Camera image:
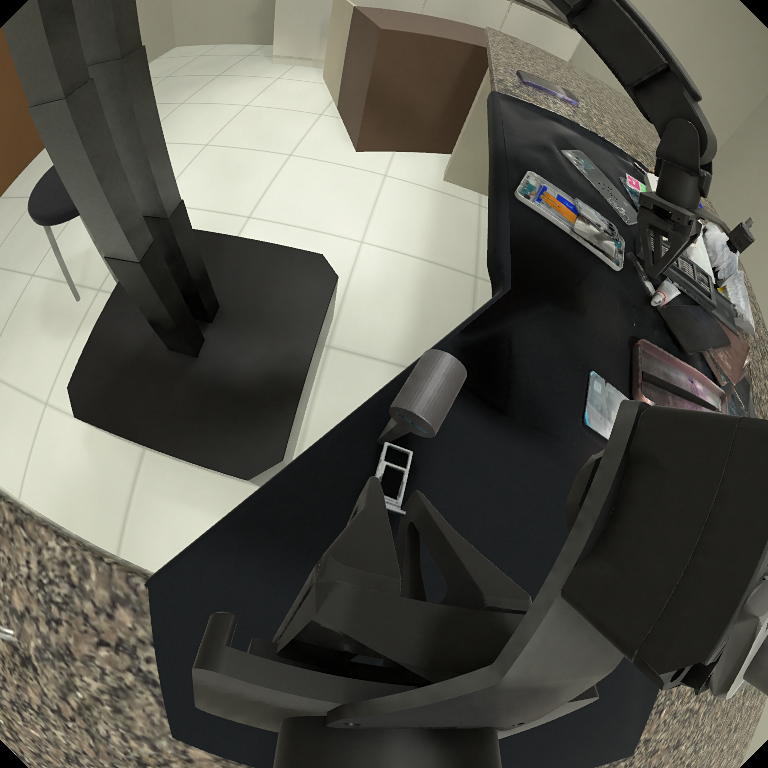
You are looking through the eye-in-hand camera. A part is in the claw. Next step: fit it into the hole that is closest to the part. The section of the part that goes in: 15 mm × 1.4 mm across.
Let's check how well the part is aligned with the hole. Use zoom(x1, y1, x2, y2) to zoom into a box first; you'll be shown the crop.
zoom(290, 400, 440, 550)
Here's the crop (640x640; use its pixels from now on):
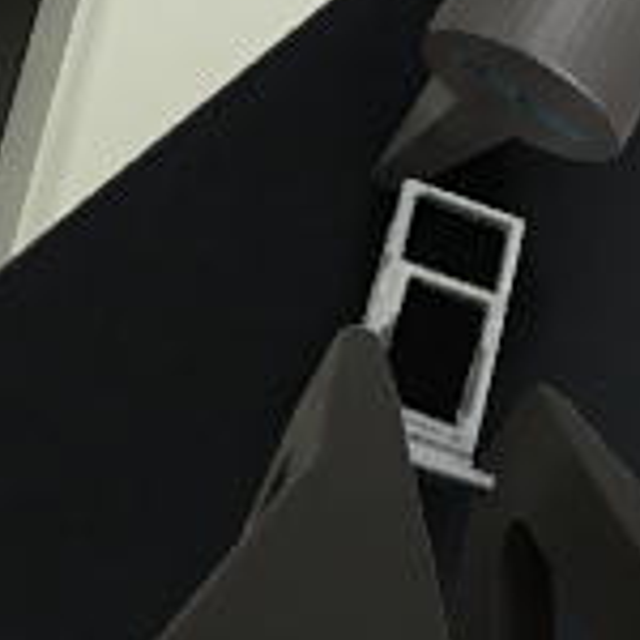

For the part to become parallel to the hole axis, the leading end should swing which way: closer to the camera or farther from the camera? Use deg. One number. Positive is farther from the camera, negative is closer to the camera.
-14.3

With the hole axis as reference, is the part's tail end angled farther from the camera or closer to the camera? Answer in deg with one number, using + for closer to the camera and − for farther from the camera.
+14.3

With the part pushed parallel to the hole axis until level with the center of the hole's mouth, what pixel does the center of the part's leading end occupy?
(524, 99)

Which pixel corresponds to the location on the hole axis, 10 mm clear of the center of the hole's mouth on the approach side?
(477, 169)

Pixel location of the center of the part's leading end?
(465, 200)

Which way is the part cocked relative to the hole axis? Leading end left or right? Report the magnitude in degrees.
15.5 deg left

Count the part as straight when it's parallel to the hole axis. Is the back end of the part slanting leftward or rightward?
It slants rightward.

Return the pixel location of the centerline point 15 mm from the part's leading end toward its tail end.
(437, 318)

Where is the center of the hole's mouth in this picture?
(519, 97)
